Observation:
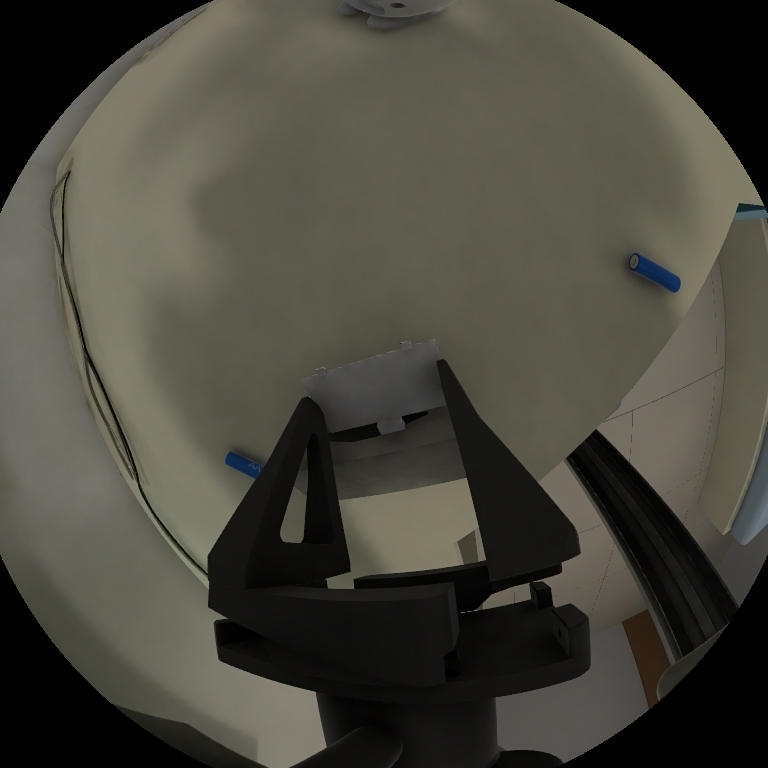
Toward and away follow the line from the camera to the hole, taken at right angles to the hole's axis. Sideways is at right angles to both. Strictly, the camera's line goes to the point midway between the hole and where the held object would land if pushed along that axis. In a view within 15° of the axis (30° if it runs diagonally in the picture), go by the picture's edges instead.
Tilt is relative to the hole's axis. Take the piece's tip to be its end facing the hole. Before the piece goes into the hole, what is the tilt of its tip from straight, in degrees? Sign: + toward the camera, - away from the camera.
+9°
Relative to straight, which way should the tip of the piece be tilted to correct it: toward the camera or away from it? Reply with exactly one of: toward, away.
away
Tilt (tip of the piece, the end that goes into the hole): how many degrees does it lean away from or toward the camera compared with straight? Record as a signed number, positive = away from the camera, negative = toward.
-9°
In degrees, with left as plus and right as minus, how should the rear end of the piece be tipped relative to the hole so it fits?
+4°
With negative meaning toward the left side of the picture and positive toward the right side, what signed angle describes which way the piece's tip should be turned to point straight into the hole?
+4°
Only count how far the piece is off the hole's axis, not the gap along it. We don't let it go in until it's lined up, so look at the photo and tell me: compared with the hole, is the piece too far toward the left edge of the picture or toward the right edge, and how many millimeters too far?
Toward the right edge, 11.7 mm
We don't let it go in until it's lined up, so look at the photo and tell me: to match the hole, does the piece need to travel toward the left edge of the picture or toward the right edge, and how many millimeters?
Toward the left edge, 11.7 mm
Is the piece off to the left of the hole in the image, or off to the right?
It's off to the right.
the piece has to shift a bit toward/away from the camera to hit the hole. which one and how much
away, 12.6 mm
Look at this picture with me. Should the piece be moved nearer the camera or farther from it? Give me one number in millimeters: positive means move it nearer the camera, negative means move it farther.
-12.6 mm
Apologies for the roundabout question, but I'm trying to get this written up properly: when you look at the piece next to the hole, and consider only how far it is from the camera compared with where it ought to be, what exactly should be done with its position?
Move it farther from the camera
